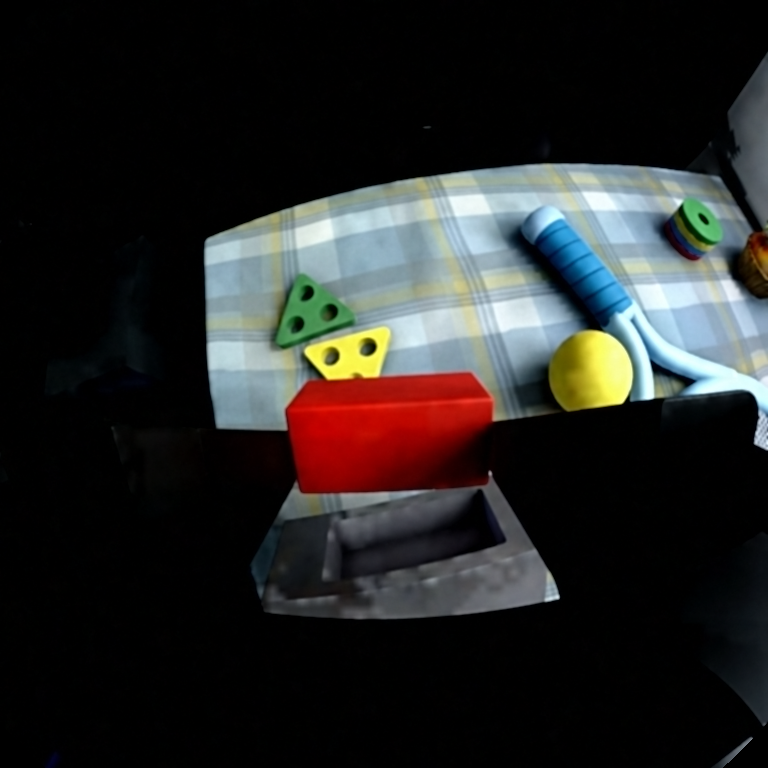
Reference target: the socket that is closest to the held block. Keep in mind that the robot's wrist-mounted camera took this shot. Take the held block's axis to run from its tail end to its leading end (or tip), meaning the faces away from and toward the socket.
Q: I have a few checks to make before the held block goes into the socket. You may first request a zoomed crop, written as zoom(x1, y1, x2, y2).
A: zoom(200, 300, 530, 630)
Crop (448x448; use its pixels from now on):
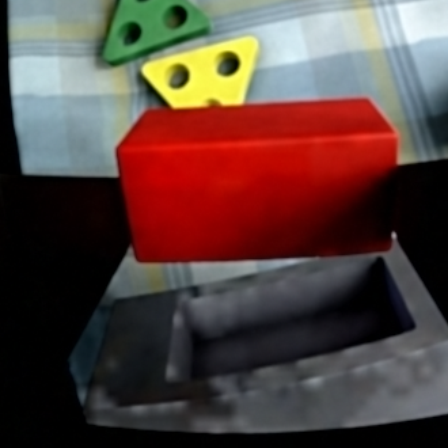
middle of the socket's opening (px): [283, 318]
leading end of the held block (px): [262, 230]
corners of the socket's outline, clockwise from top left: [176, 302], [382, 255], [417, 328], [165, 383]
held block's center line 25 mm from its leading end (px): [257, 136]
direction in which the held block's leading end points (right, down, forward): [0.06, 0.95, 0.29]
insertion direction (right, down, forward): [0.24, 0.92, 0.30]
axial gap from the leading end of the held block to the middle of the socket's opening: 26.8 mm
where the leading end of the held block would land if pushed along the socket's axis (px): [284, 308]
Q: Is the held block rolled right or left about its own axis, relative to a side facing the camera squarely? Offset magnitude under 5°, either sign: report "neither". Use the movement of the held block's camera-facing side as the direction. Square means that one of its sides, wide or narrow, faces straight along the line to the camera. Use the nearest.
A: neither
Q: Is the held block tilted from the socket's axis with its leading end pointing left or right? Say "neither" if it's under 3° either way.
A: left
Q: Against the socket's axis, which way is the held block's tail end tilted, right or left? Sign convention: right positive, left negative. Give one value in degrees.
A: 10
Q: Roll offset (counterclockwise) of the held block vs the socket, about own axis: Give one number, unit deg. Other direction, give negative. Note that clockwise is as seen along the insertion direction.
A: -3
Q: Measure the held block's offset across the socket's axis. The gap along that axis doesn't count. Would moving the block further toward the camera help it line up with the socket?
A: Yes
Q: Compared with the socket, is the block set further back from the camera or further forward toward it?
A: Further back
